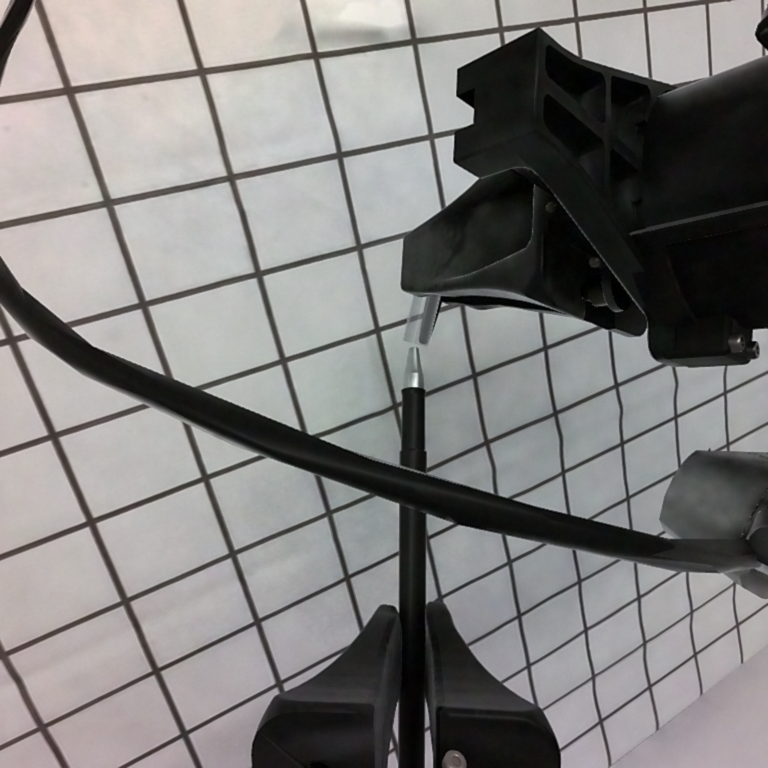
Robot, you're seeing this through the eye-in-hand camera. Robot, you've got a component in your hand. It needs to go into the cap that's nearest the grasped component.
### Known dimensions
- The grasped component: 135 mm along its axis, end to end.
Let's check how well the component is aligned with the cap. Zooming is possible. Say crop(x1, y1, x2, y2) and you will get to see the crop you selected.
crop(340, 310, 470, 440)
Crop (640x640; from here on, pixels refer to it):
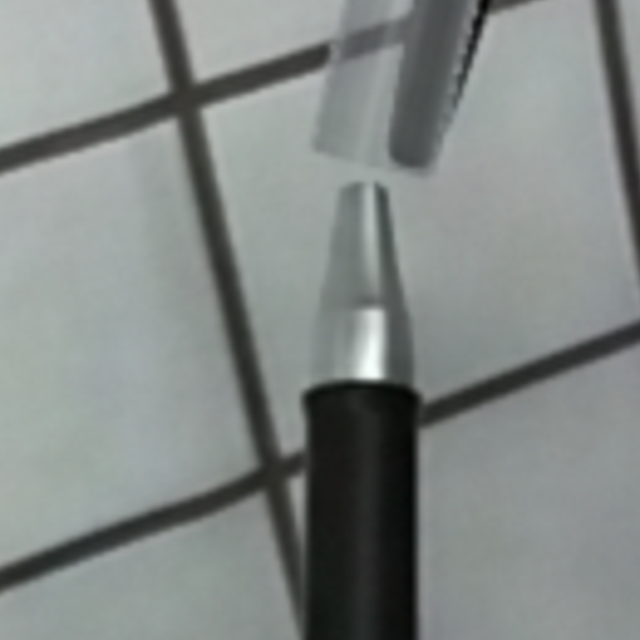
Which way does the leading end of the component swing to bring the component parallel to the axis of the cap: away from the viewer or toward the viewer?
toward
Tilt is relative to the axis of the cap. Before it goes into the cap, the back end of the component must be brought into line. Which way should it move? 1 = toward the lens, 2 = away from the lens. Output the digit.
2
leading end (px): x=362, y=187
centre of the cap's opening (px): x=370, y=165
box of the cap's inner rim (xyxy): [312, 151, 429, 179]
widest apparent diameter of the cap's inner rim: 121 px
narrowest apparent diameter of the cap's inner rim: 1 px
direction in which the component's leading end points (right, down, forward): [0.02, -0.97, 0.25]
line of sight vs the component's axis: 72°
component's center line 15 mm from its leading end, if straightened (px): x=314, y=389
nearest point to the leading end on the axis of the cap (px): x=365, y=186
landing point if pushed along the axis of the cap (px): x=367, y=165
